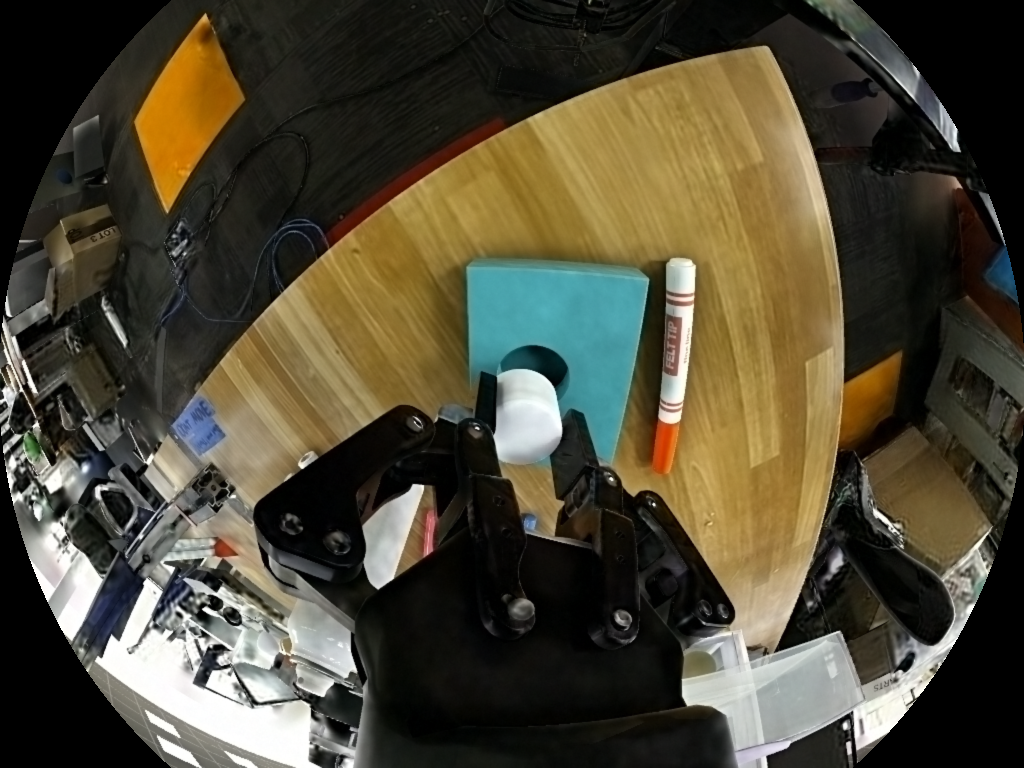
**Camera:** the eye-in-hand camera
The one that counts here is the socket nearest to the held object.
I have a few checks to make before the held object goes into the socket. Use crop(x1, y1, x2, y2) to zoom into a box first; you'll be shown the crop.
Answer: crop(430, 300, 590, 460)
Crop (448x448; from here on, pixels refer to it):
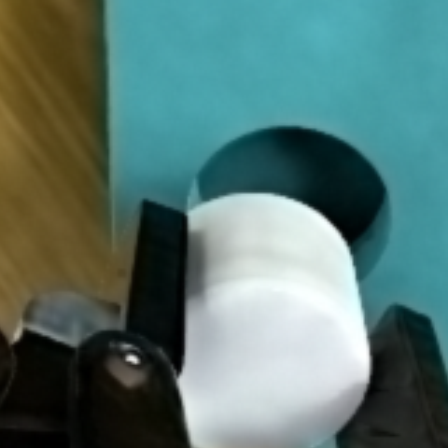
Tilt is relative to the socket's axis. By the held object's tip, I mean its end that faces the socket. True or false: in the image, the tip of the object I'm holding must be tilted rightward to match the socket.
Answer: True
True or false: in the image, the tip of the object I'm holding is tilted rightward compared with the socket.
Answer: False
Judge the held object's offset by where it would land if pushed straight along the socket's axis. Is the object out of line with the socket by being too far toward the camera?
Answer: No
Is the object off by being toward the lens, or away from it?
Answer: Away from the lens, 3.7 mm.
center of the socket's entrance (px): (288, 220)
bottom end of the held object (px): (251, 283)
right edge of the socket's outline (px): (390, 230)
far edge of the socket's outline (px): (279, 305)
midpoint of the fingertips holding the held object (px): (259, 301)
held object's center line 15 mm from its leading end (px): (254, 337)
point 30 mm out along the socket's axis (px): (281, 317)
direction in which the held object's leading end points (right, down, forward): [-0.01, -0.51, 0.86]
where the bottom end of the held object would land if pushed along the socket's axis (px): (257, 235)
